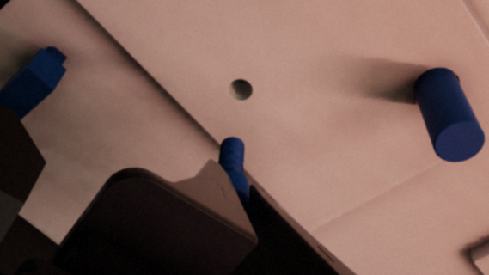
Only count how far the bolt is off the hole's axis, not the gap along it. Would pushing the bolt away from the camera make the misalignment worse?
Yes
